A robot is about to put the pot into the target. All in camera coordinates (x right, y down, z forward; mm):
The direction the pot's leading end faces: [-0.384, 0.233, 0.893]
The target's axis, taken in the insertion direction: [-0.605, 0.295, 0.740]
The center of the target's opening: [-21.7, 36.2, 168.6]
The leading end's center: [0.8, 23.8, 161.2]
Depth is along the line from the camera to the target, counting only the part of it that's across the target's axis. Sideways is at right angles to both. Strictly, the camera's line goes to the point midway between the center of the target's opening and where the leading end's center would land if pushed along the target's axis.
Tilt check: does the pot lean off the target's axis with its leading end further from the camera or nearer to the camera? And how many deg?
further, 15.8°
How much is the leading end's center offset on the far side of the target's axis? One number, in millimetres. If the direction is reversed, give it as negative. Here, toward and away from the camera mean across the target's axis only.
13
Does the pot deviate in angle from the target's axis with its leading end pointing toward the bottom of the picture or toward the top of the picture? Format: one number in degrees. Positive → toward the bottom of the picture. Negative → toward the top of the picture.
-1.3
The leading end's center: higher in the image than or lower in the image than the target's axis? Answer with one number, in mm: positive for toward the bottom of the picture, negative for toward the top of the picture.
-4
